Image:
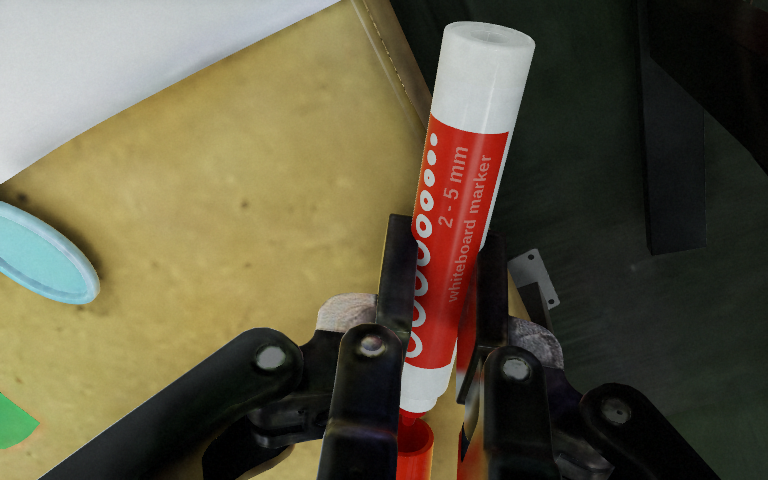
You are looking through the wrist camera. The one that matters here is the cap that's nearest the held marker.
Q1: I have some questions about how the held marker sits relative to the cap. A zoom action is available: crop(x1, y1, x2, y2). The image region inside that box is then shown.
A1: crop(320, 300, 480, 460)
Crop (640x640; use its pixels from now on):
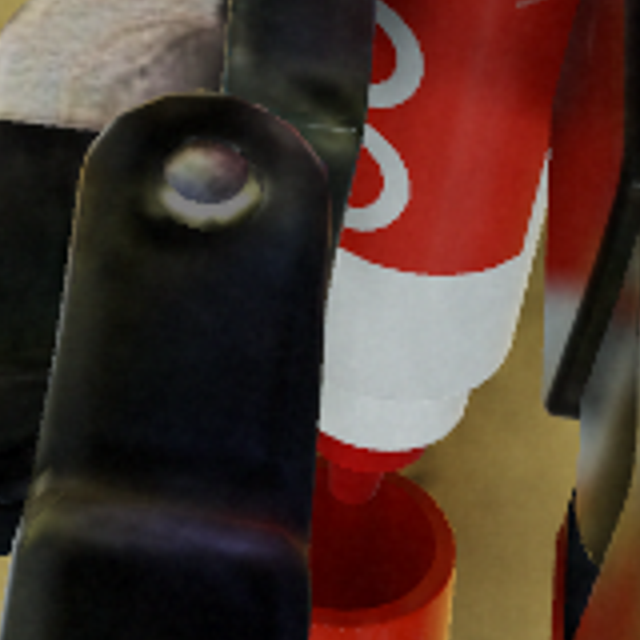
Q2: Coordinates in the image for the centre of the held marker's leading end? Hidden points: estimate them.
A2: (352, 487)
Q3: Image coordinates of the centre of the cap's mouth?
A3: (338, 536)
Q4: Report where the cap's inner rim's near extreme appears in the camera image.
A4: (329, 609)
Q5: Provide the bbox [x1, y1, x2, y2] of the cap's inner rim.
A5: [240, 466, 434, 611]
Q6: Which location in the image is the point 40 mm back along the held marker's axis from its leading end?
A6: (449, 27)
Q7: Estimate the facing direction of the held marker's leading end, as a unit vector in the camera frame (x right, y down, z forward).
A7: [-0.13, 0.85, 0.51]
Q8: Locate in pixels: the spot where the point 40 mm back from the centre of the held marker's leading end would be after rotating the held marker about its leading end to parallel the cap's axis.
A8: (409, 10)
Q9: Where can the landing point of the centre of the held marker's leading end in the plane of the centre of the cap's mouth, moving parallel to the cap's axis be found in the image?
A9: (348, 515)
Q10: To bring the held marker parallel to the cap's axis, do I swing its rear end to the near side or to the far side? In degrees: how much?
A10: Far side, 2°
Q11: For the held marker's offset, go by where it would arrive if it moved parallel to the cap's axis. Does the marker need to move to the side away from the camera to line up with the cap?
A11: No
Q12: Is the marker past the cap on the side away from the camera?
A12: Yes
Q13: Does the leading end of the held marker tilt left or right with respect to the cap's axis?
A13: Left
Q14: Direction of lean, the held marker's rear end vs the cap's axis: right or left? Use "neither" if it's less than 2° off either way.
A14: Right
